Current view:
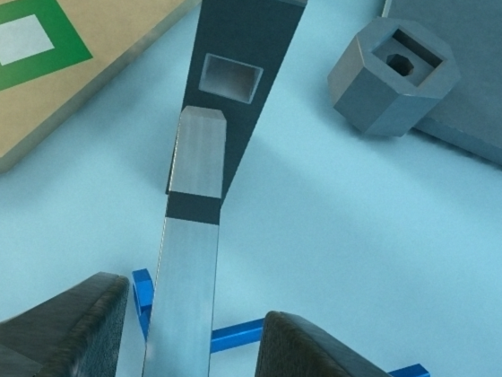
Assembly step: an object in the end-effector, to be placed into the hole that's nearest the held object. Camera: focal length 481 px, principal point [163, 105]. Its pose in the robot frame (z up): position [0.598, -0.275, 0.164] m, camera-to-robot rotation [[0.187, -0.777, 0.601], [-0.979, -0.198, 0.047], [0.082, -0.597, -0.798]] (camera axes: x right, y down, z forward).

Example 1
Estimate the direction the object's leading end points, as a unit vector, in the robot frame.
[1.00, 0.05, -0.01]
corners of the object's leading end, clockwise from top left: [185, 103], [223, 108], [217, 130], [181, 125]
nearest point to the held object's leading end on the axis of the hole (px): [221, 108]
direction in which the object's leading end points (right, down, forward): [0.14, -0.78, 0.61]
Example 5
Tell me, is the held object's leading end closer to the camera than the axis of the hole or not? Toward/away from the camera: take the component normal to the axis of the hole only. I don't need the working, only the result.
no
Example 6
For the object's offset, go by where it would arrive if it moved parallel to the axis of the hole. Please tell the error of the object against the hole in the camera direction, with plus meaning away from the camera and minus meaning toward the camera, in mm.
+5.7 mm
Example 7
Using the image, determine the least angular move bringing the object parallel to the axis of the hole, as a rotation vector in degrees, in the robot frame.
[0, -1, -9]
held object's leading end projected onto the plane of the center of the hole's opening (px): [210, 89]
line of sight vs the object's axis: 53.2 degrees
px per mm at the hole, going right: 4.1
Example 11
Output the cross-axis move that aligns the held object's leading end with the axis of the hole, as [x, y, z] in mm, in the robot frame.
[-0.4, -3.8, 5.7]
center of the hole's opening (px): [229, 79]
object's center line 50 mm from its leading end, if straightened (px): [136, 325]
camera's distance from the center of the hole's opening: 12.0 cm
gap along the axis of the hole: 9.3 mm
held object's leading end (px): [202, 117]
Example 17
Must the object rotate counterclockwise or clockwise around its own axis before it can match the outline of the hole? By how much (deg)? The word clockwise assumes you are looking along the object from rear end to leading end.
clockwise, 1.5 degrees
